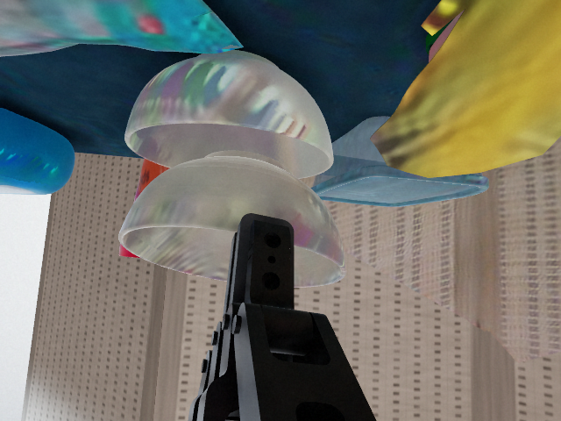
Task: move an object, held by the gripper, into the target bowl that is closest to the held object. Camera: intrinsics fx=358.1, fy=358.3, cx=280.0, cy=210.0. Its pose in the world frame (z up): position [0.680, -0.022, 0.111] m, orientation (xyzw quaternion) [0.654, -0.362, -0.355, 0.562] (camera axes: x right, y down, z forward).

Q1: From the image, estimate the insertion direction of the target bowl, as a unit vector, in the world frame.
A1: [0.00, 0.00, -1.00]
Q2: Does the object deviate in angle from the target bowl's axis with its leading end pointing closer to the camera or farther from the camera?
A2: farther
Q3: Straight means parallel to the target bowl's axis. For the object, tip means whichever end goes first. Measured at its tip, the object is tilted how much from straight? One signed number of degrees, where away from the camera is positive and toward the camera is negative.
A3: +15°
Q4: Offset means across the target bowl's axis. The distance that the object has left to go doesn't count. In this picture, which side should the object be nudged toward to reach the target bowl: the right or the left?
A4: It should be nudged toward the left.
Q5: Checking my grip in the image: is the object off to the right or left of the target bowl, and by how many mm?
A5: Right, 11 mm
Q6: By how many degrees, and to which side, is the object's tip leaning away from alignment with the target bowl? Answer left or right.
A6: 7 degrees, right
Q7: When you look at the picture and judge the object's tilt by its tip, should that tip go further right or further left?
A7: The tip should go further left.
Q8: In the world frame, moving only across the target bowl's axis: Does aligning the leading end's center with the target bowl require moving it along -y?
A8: no
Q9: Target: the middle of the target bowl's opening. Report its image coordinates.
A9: (232, 158)
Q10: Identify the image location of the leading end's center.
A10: (249, 174)
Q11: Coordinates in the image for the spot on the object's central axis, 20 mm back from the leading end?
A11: (243, 204)
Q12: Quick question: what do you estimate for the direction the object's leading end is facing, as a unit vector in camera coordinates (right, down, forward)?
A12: [0.14, -0.92, 0.38]
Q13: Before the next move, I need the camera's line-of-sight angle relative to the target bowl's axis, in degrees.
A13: 76
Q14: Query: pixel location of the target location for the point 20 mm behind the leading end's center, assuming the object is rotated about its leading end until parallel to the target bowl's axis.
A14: (247, 206)
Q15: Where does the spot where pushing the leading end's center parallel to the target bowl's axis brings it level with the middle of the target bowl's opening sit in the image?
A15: (250, 159)
